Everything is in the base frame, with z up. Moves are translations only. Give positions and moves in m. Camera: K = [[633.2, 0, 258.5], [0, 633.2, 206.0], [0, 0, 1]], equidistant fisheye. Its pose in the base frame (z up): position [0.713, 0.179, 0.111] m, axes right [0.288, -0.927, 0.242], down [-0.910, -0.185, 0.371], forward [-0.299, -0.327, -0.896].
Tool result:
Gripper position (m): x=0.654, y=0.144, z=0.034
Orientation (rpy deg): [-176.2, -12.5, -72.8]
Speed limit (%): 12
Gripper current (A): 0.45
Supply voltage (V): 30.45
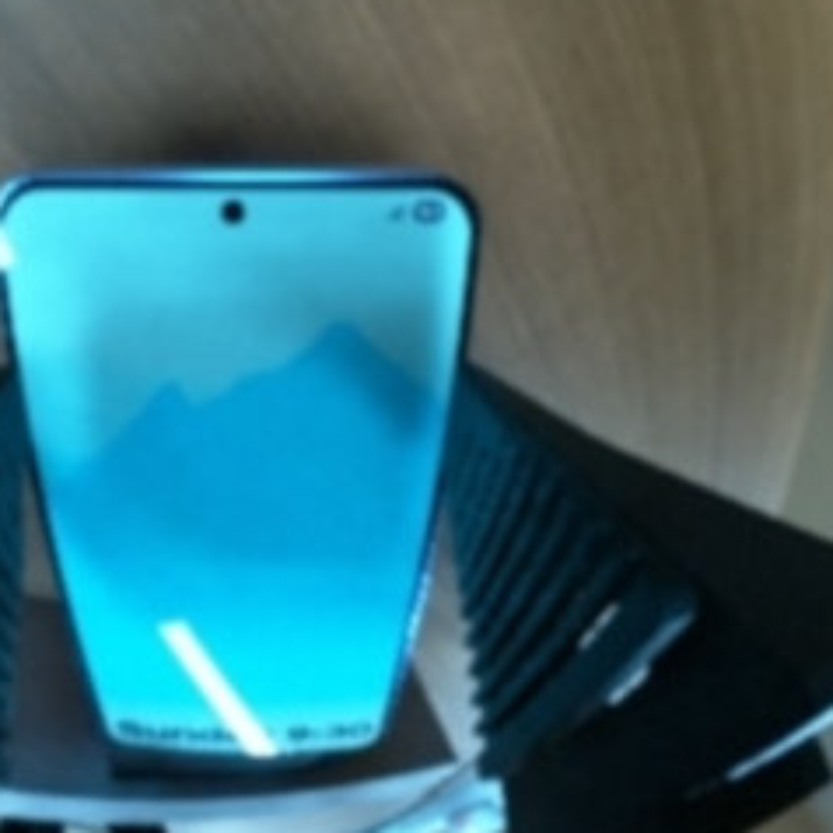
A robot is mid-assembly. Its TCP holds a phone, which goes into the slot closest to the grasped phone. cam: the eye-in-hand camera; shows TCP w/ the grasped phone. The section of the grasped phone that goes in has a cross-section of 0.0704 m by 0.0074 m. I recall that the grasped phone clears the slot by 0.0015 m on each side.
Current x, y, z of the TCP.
x=0.654, y=0.144, z=0.034

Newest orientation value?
[-176.2, -12.5, -72.8]
